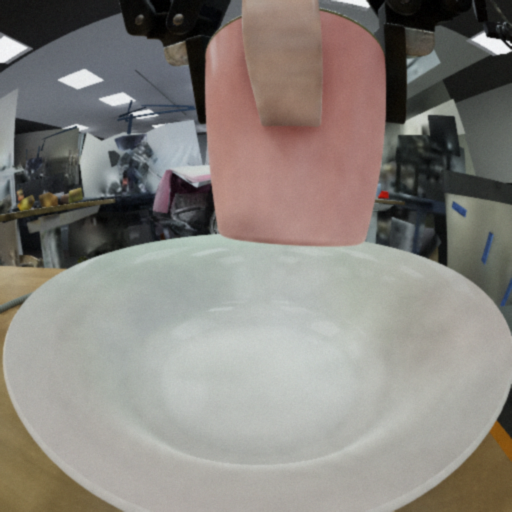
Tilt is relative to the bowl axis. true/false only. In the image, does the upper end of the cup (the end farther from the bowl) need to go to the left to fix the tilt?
true

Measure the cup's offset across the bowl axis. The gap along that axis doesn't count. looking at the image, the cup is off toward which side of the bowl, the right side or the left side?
the right side

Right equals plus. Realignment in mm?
-11.3 mm

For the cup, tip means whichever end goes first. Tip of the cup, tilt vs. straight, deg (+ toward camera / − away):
5°

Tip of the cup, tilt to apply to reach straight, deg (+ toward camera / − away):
-5°

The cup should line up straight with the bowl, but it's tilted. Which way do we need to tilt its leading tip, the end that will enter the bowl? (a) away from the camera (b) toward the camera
a
